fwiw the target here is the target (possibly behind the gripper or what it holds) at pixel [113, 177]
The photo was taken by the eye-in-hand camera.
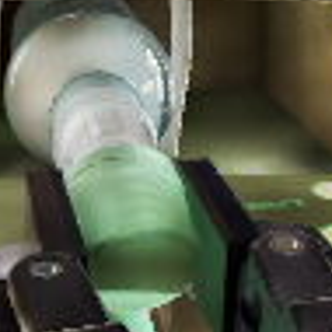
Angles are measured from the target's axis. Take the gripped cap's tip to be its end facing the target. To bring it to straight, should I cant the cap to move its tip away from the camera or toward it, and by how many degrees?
Tip away from the camera, 24°
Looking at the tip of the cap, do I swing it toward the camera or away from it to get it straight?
Away
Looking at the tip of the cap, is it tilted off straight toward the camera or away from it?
Toward
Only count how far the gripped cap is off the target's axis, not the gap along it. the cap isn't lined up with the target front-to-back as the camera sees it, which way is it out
forward, toward the camera
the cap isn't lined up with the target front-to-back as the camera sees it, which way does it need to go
back, away from the camera
